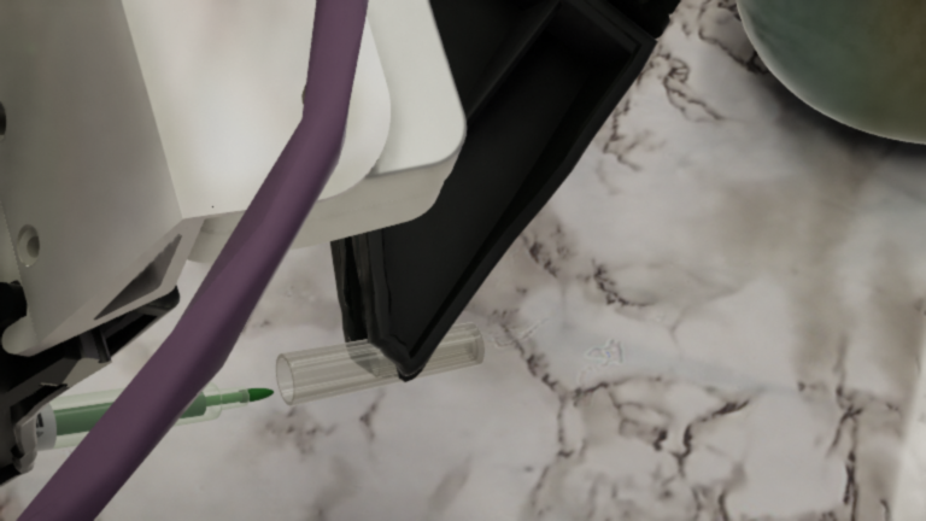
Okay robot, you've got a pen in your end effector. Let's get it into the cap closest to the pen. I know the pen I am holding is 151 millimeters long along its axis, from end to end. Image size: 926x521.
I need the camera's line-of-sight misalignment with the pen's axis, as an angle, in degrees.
64 degrees
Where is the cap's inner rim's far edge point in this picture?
[278, 381]
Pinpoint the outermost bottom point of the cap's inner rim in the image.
[289, 401]
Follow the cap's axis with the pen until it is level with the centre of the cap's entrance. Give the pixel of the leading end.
[274, 391]
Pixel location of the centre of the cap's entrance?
[285, 379]
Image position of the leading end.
[273, 391]
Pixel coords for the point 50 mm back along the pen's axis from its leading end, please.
[37, 425]
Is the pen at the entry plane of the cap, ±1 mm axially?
Yes
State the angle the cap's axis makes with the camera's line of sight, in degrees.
71 degrees
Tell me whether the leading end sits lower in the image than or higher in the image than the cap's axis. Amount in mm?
Lower, 2 mm
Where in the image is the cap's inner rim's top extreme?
[281, 358]
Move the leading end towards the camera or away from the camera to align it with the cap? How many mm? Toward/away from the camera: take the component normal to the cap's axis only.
Towards, 8 mm
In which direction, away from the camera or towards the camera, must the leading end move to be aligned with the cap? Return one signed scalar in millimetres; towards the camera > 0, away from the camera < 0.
8
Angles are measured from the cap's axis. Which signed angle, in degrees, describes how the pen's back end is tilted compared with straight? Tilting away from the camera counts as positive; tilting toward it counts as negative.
-8°
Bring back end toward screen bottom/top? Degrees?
Toward screen bottom, 3°
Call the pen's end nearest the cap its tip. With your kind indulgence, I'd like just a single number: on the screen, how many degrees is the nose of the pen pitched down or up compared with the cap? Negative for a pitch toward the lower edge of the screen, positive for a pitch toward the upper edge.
-3°
